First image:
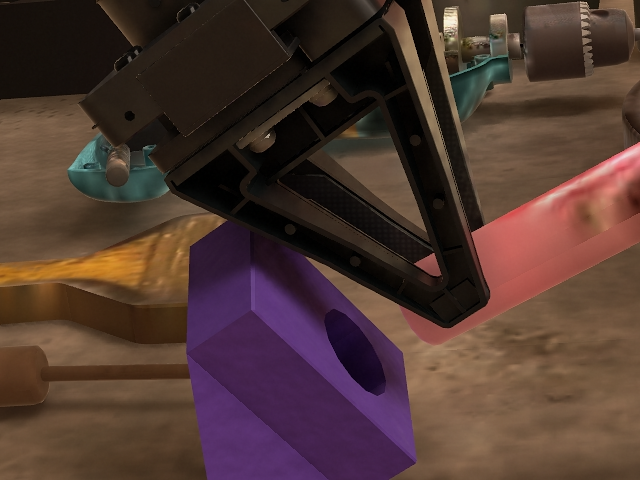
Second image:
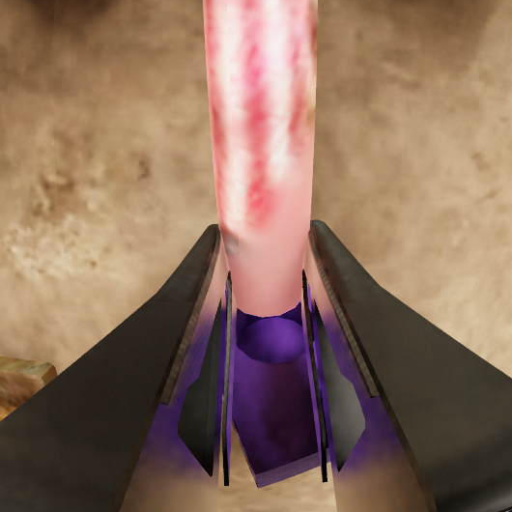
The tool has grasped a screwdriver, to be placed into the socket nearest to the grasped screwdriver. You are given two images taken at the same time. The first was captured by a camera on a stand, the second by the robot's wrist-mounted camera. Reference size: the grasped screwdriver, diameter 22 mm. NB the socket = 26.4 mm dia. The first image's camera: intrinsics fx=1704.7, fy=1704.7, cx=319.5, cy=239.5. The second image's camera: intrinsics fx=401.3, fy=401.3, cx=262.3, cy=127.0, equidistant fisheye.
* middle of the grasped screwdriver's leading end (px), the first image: (412, 312)
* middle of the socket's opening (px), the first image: (355, 351)
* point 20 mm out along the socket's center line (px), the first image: (416, 312)
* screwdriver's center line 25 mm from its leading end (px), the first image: (495, 268)
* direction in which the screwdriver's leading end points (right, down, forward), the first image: [-0.82, 0.46, 0.33]
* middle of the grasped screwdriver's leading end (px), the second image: (265, 292)
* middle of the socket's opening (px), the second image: (274, 327)
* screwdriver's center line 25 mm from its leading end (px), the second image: (264, 221)
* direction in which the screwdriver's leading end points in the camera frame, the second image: [0.02, 0.92, 0.40]
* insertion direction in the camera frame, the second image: [0.03, 0.88, 0.47]
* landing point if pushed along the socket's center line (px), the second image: (267, 328)
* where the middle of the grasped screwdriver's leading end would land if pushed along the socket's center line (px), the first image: (356, 348)
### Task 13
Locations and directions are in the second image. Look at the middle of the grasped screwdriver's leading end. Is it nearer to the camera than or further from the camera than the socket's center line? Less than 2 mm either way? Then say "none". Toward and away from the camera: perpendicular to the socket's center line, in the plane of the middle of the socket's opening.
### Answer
none
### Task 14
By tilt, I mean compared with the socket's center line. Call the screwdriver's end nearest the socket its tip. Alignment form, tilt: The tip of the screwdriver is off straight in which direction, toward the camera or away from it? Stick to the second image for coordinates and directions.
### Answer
The tip is off straight by 5° toward the camera.
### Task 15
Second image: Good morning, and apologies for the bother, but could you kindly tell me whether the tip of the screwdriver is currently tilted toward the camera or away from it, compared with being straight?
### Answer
Toward
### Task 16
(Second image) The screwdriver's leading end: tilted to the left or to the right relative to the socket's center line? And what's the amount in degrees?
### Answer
left, 1 degree
